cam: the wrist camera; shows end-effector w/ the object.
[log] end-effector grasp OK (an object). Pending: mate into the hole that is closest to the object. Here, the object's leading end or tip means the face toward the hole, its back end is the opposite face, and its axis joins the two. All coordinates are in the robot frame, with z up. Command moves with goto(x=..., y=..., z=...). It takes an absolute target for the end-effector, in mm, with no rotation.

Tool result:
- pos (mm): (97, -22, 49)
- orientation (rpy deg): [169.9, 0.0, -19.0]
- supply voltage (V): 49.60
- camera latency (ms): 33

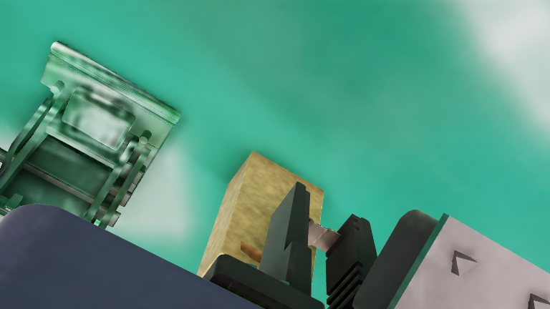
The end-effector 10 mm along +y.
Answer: goto(x=97, y=-12, z=49)
